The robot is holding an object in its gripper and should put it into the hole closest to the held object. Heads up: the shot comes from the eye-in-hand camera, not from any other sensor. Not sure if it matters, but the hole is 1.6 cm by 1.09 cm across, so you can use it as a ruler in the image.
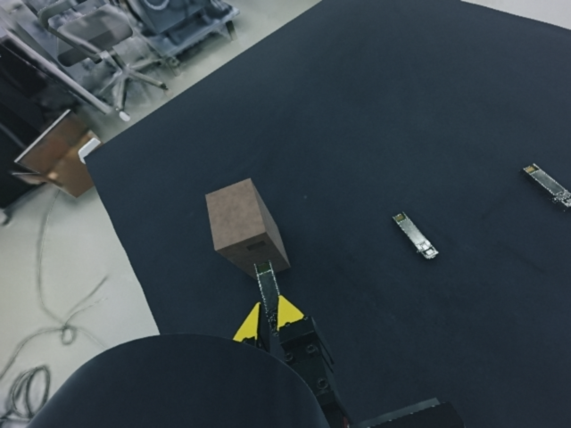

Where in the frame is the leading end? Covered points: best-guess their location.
(262, 262)
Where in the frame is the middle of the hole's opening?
(256, 245)
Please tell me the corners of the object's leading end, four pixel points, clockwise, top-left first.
(253, 263), (269, 257), (271, 261), (256, 266)
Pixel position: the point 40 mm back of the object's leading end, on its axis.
(275, 309)
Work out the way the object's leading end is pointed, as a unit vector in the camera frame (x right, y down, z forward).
[-0.29, -0.80, 0.53]
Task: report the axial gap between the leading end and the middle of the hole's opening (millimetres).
12.9 mm
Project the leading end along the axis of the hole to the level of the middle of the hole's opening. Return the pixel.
(259, 248)
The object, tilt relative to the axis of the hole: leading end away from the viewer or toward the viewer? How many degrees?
Away, 3°
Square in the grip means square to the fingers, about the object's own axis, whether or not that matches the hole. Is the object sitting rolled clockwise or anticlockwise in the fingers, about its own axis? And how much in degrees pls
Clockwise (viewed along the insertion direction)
Unclear from this view: probably between 17° clockwise and 12° anticlockwise. I'd look again from closer, or from another side.
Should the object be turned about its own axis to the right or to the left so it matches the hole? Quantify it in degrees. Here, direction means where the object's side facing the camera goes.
Unclear from this view: somewhere between 9° left and 20° right. I'd look again from closer, or from another side.
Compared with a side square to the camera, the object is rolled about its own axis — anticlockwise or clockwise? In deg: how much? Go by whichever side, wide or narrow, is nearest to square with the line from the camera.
Unclear from this view: probably between 1° clockwise and 28° anticlockwise. I'd look again from closer, or from another side.
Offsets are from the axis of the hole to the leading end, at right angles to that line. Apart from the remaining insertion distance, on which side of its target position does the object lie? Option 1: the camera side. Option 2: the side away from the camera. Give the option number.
2
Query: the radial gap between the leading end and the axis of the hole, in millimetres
8.1 mm
